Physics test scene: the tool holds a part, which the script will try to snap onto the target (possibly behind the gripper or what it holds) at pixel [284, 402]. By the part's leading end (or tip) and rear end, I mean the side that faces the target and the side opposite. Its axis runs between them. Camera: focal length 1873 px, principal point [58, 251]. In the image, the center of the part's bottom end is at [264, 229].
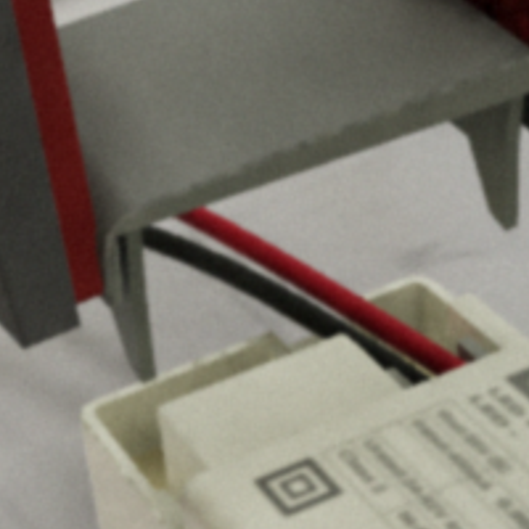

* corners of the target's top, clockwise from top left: [151, 405], [344, 329], [420, 399], [217, 483]
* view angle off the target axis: 52°
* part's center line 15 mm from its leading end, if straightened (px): [248, 73]

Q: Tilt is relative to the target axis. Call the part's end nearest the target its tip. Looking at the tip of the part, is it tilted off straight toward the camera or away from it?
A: Away

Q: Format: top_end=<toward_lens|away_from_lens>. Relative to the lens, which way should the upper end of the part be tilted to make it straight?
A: top_end=away_from_lens

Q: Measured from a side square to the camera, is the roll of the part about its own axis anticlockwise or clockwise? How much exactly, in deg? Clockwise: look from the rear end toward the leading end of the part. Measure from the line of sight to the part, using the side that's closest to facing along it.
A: anticlockwise, 31°
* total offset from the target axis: 0 mm
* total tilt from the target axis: 8°
